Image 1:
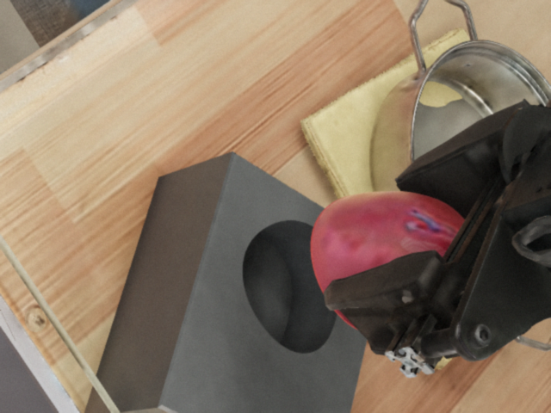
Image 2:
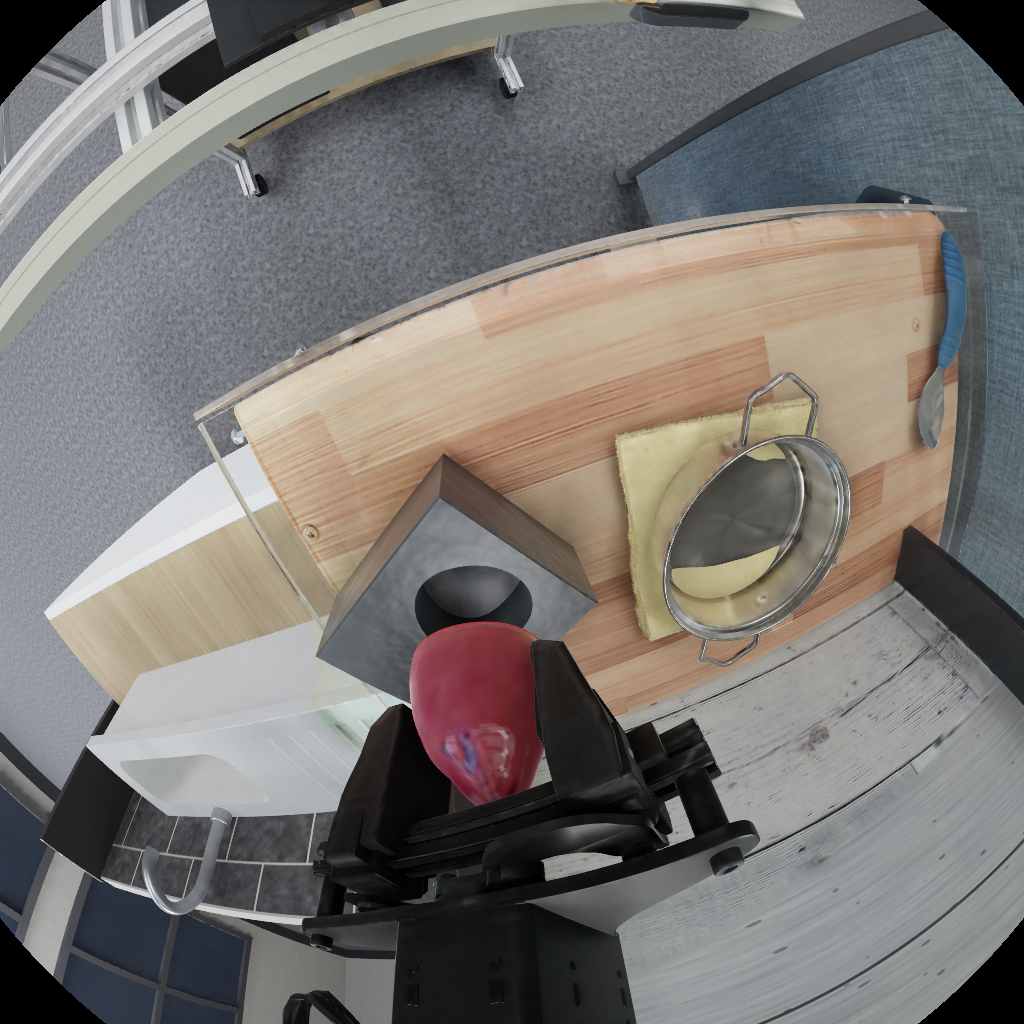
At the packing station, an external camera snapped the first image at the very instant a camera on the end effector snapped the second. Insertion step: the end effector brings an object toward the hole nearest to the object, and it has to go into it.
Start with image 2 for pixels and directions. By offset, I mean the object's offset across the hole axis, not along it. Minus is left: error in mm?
0.8 mm
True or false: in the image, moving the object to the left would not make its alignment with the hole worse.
True
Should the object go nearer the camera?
No
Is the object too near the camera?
Yes
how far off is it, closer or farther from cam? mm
closer, 2.3 mm
